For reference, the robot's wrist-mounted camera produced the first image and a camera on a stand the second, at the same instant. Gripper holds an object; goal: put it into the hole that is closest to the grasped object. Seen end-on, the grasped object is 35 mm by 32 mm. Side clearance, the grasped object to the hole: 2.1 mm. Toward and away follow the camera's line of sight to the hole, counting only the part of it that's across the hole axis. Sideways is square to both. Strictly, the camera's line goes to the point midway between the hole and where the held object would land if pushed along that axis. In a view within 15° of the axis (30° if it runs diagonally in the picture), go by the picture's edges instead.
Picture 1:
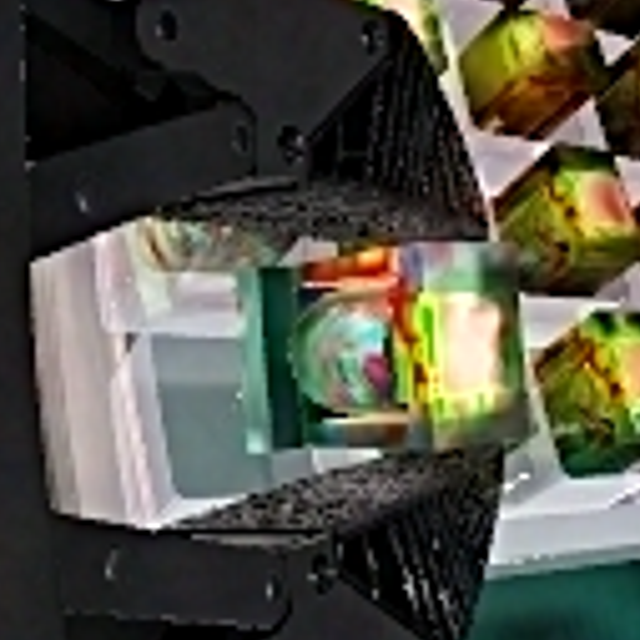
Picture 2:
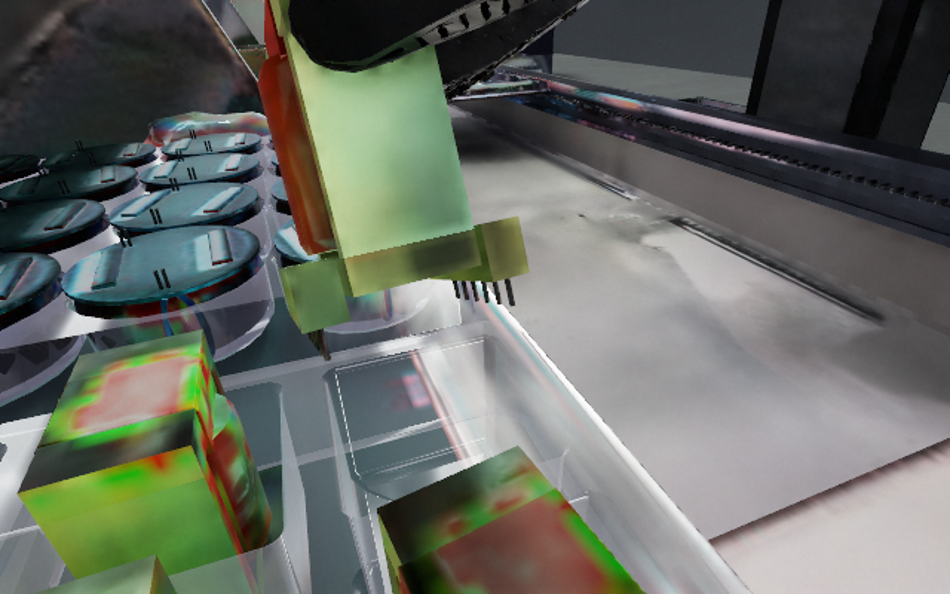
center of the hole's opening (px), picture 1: (249, 399)
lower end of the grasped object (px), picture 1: (307, 354)
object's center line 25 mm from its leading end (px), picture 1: (380, 348)
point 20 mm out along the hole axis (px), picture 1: (289, 356)
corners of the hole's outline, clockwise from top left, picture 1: (145, 305), (317, 313), (354, 491), (174, 500)
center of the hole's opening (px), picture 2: (434, 406)
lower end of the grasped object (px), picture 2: (405, 323)
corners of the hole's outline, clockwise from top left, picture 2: (321, 371), (493, 332), (576, 451), (342, 522)
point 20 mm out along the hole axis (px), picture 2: (426, 320)
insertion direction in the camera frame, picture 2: [0.03, 0.87, 0.49]
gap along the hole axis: 20.5 mm
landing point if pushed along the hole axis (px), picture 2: (415, 412)
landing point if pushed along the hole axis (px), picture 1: (265, 398)
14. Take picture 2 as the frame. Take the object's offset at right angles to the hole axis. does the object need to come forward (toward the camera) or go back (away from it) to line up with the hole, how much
back, 1.1 mm
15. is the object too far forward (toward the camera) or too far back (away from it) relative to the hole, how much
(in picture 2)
too far forward, 1.1 mm
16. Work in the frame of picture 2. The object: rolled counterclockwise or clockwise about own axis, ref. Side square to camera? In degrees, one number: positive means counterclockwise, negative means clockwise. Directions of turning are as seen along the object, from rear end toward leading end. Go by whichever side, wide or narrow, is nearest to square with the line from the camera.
13
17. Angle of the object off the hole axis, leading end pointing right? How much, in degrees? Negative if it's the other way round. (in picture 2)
7
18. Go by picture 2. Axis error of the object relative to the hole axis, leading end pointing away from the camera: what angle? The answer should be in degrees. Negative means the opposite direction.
-23
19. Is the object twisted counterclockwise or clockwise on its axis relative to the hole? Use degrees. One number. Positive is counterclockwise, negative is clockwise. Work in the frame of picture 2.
7
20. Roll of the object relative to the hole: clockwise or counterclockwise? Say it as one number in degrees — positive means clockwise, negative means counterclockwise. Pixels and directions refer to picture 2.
-7
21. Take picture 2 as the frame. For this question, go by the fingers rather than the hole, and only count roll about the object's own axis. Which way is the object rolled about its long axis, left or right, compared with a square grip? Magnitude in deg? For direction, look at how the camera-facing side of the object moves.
0°
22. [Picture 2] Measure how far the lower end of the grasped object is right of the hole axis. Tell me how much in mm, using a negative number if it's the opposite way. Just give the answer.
-3.8
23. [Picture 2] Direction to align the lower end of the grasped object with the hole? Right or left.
right
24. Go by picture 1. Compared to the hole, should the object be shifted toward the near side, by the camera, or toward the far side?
Toward the near side, 3.2 mm.
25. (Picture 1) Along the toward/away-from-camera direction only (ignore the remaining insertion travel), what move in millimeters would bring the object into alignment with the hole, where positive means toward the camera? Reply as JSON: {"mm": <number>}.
{"mm": 3.2}
